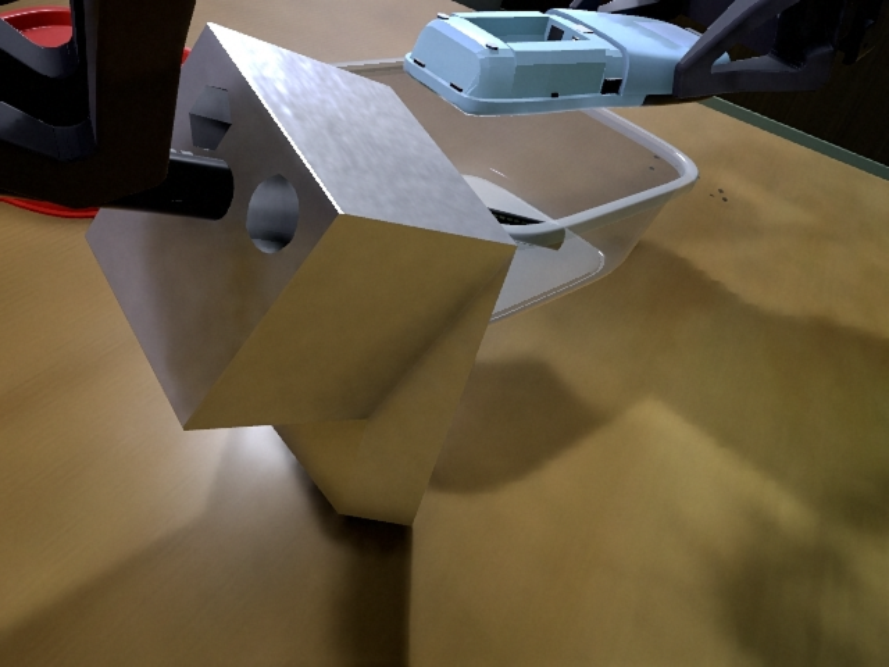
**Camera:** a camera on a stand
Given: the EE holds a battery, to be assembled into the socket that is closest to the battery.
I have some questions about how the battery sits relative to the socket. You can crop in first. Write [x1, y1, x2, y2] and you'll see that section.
[110, 60, 350, 300]
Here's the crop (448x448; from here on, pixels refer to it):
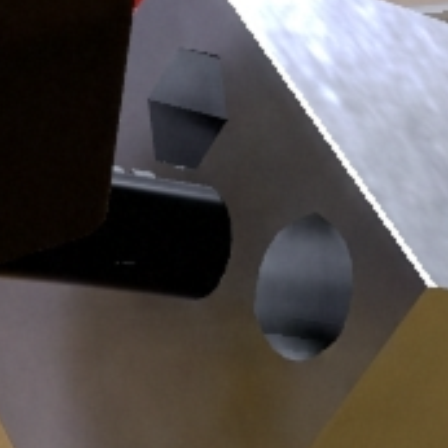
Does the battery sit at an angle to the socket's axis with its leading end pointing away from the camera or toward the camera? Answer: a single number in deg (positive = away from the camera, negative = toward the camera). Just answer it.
-6
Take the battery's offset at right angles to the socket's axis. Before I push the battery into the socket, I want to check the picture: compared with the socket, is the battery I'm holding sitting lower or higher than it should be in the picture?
higher
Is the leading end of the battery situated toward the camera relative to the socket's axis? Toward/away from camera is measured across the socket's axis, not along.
no
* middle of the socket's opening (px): [302, 287]
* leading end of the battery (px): [216, 245]
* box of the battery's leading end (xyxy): [187, 190, 246, 300]
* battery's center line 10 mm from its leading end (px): [115, 231]
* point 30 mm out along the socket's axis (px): [2, 236]
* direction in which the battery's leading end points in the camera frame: [0.71, 0.01, 0.71]
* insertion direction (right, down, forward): [0.62, 0.03, 0.79]
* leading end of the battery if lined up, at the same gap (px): [265, 281]
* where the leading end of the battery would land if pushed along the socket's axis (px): [253, 252]
